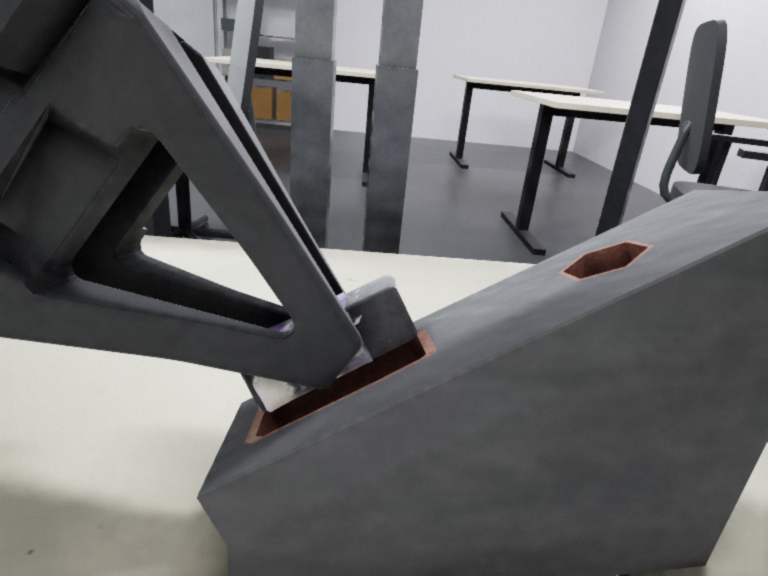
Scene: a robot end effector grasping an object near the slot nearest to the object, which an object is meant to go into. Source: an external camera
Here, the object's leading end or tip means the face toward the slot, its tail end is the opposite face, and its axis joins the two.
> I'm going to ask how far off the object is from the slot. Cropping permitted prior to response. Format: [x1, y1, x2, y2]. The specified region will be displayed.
[190, 220, 500, 530]
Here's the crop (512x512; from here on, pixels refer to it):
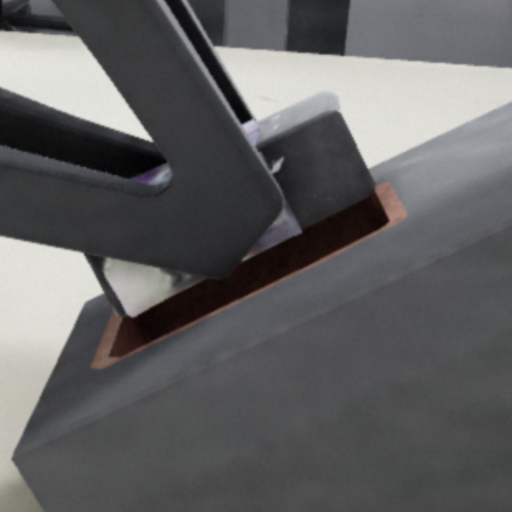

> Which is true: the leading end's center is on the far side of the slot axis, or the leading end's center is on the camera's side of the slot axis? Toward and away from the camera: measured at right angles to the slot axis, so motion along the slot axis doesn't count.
Far side

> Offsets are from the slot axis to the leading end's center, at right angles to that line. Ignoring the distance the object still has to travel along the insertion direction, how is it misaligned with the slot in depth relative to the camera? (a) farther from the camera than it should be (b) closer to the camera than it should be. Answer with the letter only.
a

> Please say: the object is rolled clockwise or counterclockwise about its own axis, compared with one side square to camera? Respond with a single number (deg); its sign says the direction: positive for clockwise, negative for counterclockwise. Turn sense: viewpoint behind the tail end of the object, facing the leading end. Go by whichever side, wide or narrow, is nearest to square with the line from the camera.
8
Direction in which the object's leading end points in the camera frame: [0.42, 0.88, 0.21]
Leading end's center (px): (249, 239)
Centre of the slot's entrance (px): (249, 269)

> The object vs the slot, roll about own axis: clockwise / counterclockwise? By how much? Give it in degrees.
Counterclockwise, 1°

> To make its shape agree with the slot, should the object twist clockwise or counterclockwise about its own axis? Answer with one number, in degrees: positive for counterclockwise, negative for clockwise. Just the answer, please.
-1
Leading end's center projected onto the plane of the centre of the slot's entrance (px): (254, 249)

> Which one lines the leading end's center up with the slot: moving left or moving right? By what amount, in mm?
Left, 1.9 mm
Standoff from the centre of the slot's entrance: 1.8 mm

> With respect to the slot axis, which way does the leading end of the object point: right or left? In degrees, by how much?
0°
